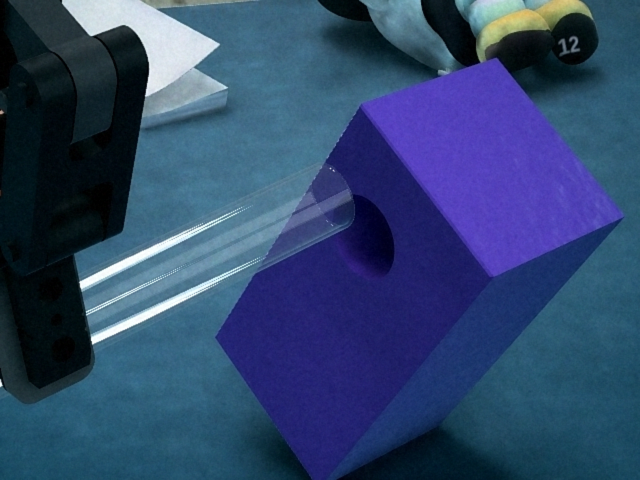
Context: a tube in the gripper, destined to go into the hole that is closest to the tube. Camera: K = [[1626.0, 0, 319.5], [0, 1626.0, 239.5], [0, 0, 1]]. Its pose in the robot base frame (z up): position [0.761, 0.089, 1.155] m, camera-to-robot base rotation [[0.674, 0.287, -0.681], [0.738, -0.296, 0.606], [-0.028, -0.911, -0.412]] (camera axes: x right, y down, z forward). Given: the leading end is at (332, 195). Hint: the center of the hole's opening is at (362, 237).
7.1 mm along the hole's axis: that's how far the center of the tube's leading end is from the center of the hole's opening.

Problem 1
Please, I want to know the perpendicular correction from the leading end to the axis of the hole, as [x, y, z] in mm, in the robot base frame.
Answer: [4.4, 0.0, -13.7]

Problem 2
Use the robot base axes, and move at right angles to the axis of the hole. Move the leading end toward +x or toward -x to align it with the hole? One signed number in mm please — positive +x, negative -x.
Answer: 4.4

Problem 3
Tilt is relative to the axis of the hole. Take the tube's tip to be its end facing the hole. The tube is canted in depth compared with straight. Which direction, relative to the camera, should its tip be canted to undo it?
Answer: Away from the camera

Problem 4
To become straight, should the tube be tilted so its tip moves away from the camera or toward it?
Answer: It should be tilted so its tip moves away from the camera.

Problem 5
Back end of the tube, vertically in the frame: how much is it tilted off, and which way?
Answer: 4°, down

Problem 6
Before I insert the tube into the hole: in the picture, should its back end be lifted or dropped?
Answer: Lifted

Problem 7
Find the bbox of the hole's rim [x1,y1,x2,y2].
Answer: [332, 194, 394, 279]

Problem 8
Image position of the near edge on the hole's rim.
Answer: (389, 227)

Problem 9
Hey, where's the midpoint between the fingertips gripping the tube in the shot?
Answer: (19, 340)

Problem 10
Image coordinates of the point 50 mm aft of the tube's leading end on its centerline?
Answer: (183, 266)

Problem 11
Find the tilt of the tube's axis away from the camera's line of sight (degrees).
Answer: 59°

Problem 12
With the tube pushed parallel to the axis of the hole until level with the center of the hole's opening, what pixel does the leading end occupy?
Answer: (351, 187)
